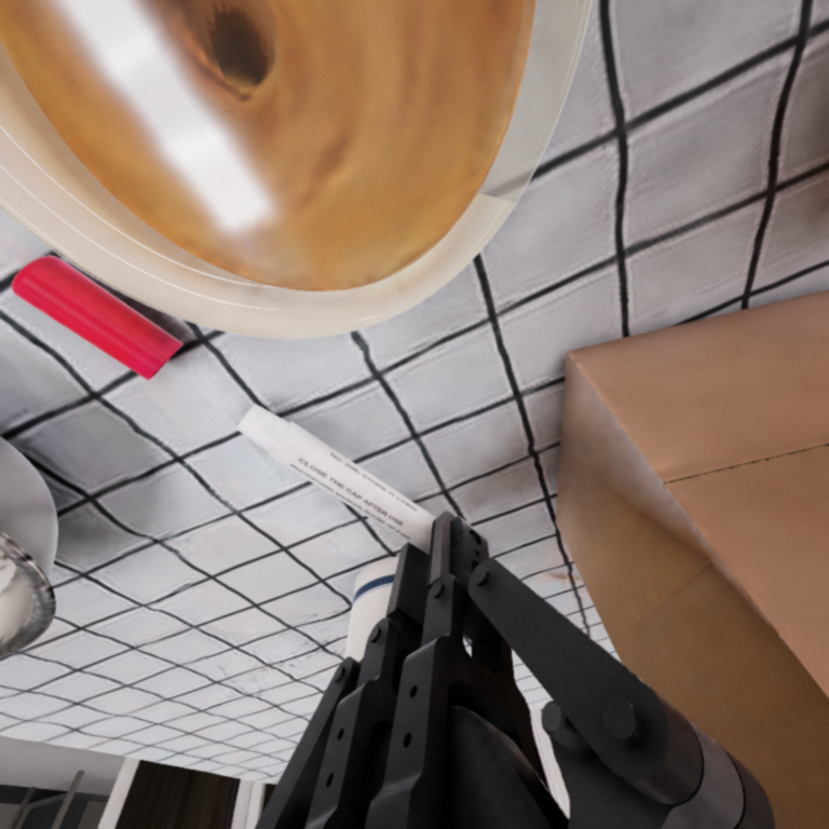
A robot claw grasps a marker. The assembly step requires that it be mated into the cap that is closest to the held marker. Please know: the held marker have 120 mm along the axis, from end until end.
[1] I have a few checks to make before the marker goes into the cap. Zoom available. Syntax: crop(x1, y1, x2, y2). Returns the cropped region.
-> crop(130, 310, 390, 570)
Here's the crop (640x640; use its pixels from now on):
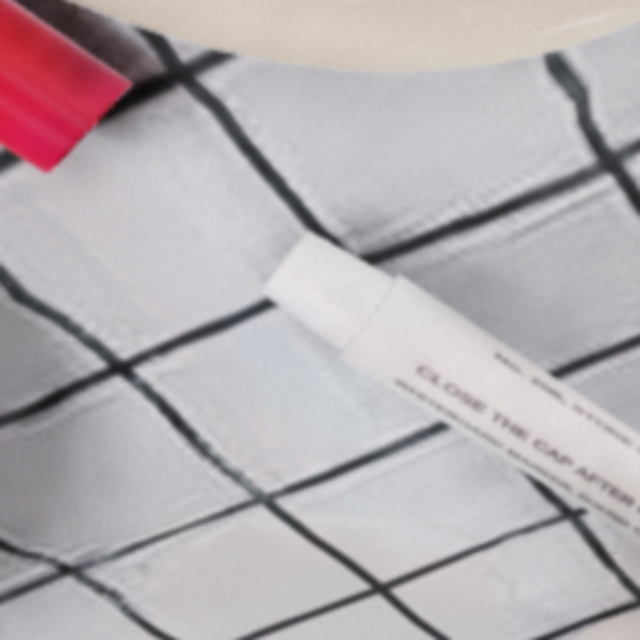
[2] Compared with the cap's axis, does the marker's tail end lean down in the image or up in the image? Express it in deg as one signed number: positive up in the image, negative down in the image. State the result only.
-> 1
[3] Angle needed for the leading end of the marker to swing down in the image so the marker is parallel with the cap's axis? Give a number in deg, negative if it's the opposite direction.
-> -1
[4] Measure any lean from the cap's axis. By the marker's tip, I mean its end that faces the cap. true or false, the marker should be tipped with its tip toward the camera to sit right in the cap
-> true
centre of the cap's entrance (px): [90, 128]
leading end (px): [284, 260]
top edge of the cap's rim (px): [126, 90]
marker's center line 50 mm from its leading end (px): [560, 438]
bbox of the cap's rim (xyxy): [54, 91, 125, 166]
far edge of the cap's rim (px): [91, 129]
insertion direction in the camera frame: [-0.63, -0.58, -0.51]
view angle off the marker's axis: 87 degrees
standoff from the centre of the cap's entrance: 28.9 mm
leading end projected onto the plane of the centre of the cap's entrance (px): [88, 129]
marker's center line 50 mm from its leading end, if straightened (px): [534, 427]
